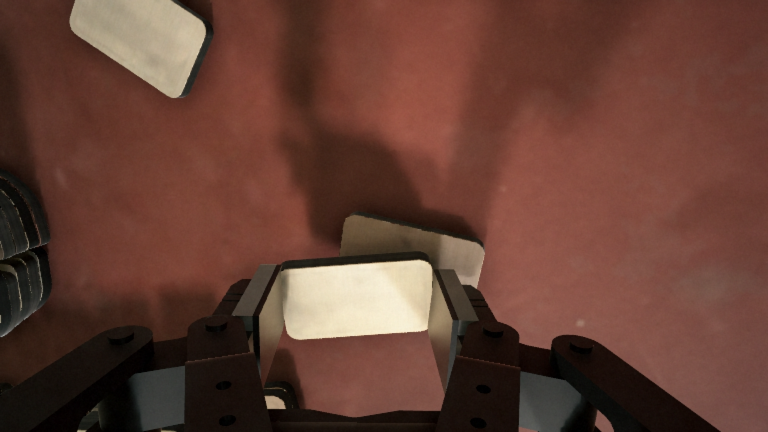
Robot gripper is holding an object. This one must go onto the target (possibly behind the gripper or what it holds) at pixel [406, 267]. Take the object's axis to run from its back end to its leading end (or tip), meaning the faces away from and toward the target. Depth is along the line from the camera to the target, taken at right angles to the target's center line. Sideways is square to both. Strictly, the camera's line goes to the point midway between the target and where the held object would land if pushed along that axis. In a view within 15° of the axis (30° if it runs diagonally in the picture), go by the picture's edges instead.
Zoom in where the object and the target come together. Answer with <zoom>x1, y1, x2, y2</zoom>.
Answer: <zoom>260, 70, 590, 400</zoom>
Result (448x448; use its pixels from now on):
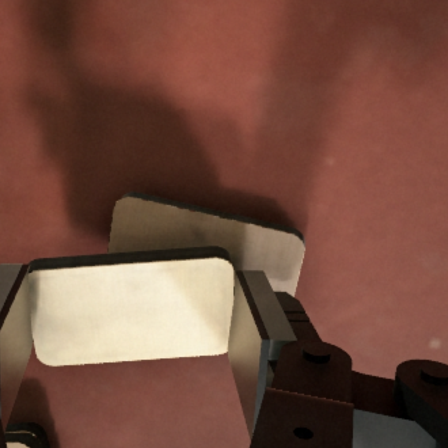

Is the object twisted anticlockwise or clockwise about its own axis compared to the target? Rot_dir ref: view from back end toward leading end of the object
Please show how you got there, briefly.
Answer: Across its leading end, its midline runs from [31, 308] to [232, 294]
Matched to the target, that would run from [30, 292] to [230, 310]
So it's rolled about 12° anticlockwise
Answer: anticlockwise

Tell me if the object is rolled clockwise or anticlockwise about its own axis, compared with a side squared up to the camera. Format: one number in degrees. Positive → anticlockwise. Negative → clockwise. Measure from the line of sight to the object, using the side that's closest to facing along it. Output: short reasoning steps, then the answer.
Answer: Across its leading end, its midline runs from [31, 308] to [232, 294]
Square to the camera, that would run from [30, 299] to [231, 303]
So it's rolled about 7° anticlockwise
Answer: 7

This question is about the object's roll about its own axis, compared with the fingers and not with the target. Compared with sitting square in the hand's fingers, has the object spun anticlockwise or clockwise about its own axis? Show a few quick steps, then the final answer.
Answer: Across its leading end, its midline runs from [31, 308] to [232, 294]
Square in the fingers, that would run from [30, 298] to [231, 303]
So it's rolled about 7° anticlockwise
Answer: anticlockwise

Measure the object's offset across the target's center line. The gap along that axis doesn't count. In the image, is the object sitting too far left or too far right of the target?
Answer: Left

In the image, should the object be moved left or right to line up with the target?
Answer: Right

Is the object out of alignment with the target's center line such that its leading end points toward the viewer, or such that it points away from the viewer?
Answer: toward

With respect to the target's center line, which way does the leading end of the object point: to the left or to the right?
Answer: left

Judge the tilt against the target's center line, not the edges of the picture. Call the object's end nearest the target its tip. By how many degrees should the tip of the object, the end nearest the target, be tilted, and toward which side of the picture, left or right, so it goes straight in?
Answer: 20° to the right

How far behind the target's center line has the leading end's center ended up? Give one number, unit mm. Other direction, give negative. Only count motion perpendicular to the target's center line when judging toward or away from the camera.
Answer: 11.2

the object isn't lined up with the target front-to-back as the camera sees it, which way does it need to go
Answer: forward, toward the camera
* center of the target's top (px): [199, 268]
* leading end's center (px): [131, 301]
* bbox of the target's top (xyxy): [99, 192, 309, 345]
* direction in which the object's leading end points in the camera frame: [-0.03, -0.50, 0.87]
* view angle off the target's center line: 24°
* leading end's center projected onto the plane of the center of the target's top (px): [144, 282]
